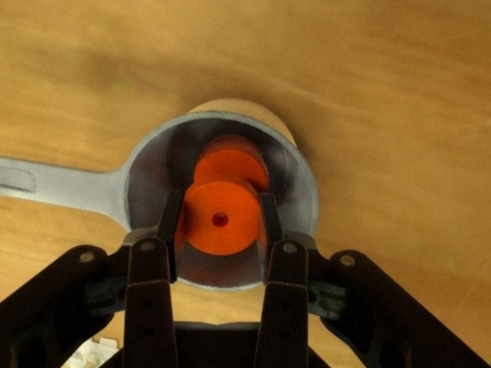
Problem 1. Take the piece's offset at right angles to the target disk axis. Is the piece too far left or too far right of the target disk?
left

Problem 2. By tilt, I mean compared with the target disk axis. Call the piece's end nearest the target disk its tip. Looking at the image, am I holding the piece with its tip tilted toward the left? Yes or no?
Yes

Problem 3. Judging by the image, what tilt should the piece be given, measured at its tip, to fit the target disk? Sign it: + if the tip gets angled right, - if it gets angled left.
6°

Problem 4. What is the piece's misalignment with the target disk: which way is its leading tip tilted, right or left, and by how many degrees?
Left, 6 degrees

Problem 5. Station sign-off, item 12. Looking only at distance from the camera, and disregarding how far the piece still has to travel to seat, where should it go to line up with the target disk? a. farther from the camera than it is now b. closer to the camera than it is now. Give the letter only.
b

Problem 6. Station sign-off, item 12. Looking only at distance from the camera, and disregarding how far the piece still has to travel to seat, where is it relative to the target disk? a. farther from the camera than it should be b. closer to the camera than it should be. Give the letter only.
a

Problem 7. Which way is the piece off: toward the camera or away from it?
Away from the camera, 6.4 mm.
